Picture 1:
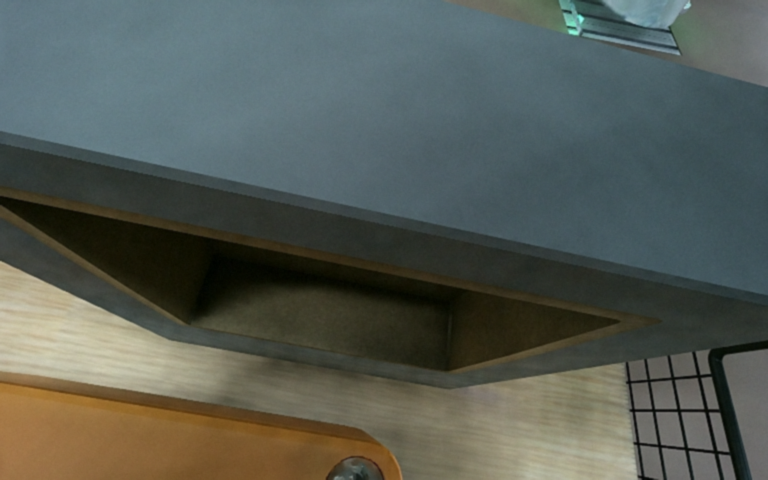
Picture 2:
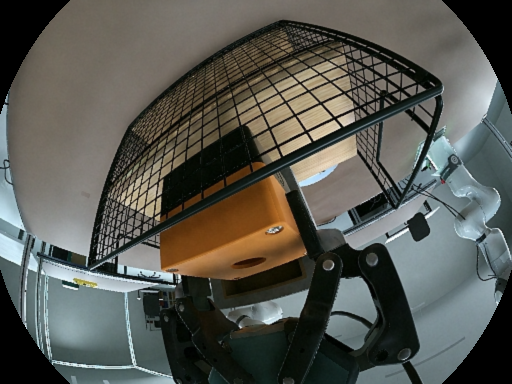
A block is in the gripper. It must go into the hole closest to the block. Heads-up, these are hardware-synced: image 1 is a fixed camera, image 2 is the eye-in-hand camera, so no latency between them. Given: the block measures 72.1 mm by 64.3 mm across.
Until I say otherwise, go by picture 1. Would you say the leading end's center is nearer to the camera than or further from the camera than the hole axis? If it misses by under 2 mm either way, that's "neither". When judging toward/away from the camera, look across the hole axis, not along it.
further
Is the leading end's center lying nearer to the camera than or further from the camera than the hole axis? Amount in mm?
further, 12.1 mm
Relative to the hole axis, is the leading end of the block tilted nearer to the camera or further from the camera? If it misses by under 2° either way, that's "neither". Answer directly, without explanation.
neither
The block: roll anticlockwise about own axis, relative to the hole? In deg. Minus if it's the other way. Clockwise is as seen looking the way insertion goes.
+2
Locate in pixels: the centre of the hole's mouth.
(322, 323)
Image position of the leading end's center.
(201, 402)
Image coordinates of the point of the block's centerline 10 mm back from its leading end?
(182, 459)
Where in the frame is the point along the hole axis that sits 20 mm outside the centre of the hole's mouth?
(298, 434)
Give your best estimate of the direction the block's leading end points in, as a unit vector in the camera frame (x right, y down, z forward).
[0.15, -0.89, 0.44]
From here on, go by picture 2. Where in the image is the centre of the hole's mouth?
(253, 252)
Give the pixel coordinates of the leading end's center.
(262, 231)
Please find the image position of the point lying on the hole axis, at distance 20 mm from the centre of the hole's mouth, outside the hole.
(242, 248)
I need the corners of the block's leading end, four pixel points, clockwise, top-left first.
(222, 215), (286, 183), (314, 251), (235, 280)
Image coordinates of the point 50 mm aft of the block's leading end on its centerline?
(227, 211)
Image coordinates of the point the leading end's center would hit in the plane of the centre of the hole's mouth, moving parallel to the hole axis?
(270, 236)
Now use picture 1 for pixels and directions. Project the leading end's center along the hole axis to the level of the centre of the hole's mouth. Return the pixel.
(231, 315)
